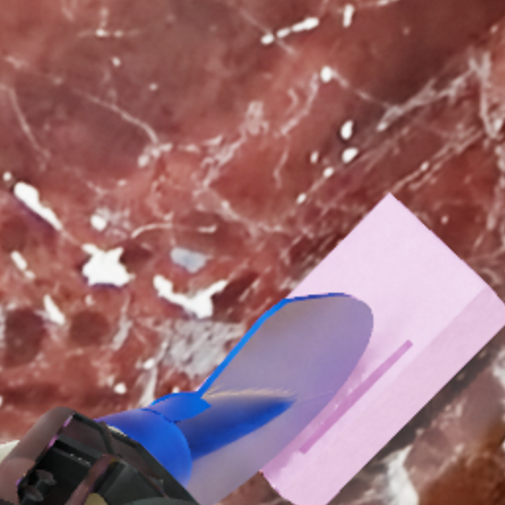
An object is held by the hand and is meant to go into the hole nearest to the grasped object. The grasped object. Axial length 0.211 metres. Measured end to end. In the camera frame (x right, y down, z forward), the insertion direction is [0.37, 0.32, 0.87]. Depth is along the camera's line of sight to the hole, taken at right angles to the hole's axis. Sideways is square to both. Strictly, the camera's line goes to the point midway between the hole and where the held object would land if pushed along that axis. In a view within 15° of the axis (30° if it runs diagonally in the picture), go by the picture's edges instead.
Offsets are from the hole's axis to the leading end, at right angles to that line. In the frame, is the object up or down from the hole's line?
It's down from the line in the frame.

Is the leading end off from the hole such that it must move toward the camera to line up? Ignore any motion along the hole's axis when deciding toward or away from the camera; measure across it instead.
No

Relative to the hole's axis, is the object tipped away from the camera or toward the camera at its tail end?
Toward

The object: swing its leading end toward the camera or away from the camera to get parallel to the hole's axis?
Toward

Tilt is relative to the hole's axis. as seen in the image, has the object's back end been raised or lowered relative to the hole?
it's been lowered.

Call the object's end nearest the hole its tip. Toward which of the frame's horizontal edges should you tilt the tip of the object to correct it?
Toward the bottom edge
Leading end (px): (336, 389)
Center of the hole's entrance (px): (354, 396)
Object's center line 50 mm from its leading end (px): (255, 414)
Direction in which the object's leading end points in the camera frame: [0.25, -0.11, 0.96]
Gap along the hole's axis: 10 mm
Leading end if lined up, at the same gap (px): (336, 381)
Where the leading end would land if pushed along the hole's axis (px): (355, 404)
